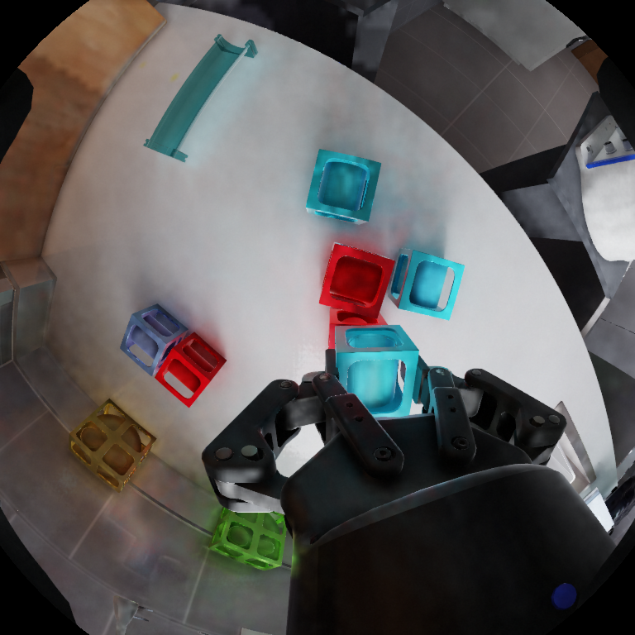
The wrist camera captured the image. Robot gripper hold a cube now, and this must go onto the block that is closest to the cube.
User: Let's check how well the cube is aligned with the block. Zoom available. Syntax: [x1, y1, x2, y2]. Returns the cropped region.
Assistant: [310, 300, 430, 420]
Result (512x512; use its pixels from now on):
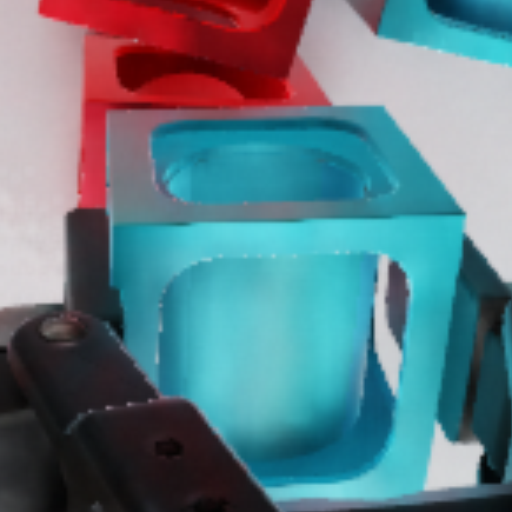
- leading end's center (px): [241, 236]
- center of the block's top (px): [204, 225]
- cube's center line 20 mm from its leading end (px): [262, 291]
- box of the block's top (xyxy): [74, 100, 340, 336]
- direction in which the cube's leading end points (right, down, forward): [0.01, -0.28, 0.96]
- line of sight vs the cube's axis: 26.1°
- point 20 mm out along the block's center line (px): [216, 274]
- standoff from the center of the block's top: 16.9 mm
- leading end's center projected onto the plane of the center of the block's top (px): [229, 197]
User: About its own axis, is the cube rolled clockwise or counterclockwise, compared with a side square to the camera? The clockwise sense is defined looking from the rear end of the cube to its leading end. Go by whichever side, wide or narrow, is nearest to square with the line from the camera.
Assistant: clockwise
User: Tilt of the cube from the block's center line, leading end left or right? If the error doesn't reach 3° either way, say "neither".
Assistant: neither
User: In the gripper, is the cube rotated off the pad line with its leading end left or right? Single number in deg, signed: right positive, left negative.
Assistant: -0.1
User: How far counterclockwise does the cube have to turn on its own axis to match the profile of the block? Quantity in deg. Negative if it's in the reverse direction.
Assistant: -2.3
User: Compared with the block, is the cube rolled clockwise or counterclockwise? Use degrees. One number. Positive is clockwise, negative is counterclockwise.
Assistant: -2.3
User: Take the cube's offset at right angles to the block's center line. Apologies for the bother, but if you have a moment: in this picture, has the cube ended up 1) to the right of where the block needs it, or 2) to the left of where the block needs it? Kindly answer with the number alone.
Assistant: 1
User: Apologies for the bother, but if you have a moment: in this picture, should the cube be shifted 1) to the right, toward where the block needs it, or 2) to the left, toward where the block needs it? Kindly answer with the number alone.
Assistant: 2
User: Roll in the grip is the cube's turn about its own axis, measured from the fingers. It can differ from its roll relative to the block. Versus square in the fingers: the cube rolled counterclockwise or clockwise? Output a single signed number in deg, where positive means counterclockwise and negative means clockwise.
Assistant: 0.1
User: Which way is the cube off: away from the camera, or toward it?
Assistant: toward
